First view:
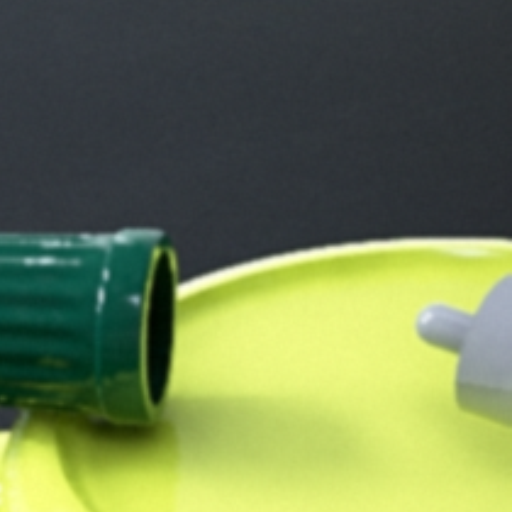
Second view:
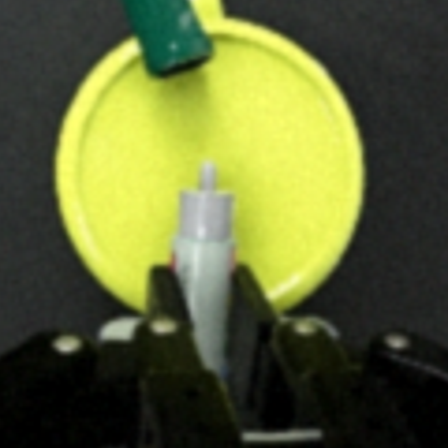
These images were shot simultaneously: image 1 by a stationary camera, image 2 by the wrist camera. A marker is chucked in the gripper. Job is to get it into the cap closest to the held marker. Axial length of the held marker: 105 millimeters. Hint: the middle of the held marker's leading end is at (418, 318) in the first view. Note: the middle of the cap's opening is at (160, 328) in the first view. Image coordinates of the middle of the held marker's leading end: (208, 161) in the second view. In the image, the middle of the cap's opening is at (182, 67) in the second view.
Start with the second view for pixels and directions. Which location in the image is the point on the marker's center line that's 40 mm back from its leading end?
(199, 321)
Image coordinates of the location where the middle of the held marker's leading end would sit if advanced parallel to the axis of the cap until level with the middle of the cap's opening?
(173, 68)
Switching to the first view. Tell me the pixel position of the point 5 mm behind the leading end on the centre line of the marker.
(467, 335)
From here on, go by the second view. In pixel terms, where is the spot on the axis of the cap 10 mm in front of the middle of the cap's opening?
(197, 104)
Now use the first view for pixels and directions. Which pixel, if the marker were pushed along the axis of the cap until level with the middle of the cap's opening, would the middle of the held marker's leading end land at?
(152, 305)
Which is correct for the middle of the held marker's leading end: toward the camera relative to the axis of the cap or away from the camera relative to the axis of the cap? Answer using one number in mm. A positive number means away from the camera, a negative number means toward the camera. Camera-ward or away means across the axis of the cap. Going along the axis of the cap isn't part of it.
-4.5
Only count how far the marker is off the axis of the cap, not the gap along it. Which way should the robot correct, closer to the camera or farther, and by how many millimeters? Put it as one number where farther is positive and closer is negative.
+4.5 mm
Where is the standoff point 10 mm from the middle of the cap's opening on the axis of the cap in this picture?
(265, 333)
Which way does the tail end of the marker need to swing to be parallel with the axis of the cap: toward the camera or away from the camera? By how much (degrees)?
Away, 17.3°
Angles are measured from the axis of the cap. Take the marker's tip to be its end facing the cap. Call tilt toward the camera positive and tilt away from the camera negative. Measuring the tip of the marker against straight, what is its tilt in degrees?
-17.3°
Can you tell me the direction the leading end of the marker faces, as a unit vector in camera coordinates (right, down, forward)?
[-0.77, -0.33, 0.54]
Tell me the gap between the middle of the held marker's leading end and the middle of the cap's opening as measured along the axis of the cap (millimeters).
24.6 mm
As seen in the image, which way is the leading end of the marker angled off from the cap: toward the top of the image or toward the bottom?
top
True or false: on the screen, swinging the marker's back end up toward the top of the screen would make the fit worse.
False
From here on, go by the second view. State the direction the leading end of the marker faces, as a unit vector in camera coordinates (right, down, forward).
[0.03, -0.99, -0.13]
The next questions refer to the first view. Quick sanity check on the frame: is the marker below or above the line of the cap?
Above
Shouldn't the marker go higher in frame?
No
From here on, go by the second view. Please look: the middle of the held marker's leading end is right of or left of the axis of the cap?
Left
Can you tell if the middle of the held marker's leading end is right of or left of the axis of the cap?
Left
